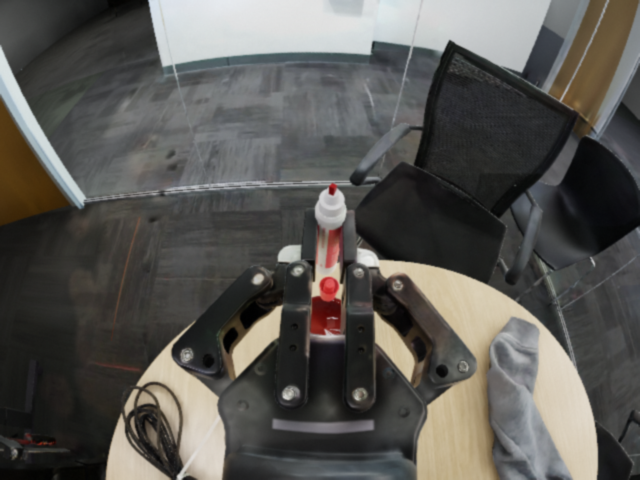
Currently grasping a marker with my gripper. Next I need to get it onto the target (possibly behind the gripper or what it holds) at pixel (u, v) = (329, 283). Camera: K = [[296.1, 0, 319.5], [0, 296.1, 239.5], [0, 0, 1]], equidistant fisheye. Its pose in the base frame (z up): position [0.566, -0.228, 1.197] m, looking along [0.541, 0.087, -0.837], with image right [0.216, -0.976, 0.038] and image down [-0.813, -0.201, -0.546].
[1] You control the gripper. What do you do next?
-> Tilt the marker's top 9.3 deg further from the camera, pivoting on its leading end. Move the marker 6.1 mm to the right and 1.0 mm further from the camera. Then guide it straight on.
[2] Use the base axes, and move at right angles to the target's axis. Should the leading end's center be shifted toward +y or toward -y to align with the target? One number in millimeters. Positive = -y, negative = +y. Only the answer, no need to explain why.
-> +6.0
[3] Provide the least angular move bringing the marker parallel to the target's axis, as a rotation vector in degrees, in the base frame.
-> [-1, 9, 0]
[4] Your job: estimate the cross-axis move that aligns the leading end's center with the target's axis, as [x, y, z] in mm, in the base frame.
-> [1.5, -6.0, 0.0]
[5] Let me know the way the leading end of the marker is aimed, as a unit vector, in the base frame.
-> [0.16, 0.02, -0.99]
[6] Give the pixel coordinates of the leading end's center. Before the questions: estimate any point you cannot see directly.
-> (325, 264)
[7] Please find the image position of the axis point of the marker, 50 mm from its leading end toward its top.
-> (327, 239)
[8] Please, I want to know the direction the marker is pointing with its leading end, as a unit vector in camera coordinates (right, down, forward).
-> [-0.02, 0.41, 0.91]
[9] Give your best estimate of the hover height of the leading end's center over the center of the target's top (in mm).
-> 36.0 mm
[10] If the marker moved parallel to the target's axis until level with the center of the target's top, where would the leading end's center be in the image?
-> (322, 283)
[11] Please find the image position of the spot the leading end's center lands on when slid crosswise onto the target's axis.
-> (332, 264)
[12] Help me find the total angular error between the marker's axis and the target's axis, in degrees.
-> 9.3 deg
